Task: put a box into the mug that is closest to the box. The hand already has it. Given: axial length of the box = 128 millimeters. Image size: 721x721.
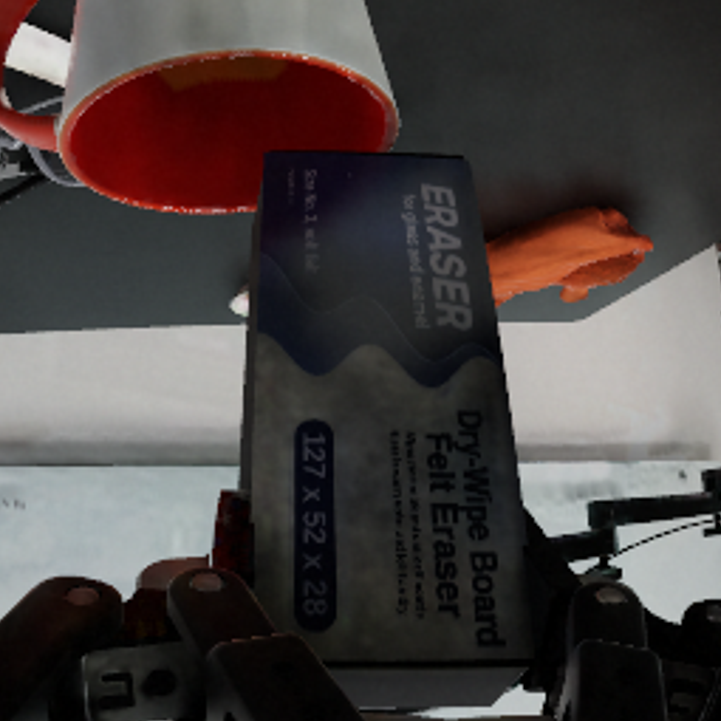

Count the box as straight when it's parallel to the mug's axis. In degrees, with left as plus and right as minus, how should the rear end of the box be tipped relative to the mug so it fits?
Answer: -2°
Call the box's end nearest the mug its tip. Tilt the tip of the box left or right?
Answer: Left
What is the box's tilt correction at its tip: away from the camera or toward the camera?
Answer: The tip needs 24° toward the camera.
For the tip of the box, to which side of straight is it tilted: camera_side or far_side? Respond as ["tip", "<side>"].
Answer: ["tip", "far_side"]
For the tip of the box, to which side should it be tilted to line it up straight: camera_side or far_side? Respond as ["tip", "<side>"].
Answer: ["tip", "camera_side"]
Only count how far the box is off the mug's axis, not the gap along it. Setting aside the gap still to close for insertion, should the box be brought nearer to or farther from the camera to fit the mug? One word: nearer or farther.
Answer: nearer
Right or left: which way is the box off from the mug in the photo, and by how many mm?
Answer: Right, 31.4 mm
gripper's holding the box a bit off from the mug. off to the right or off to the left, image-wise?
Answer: to the right
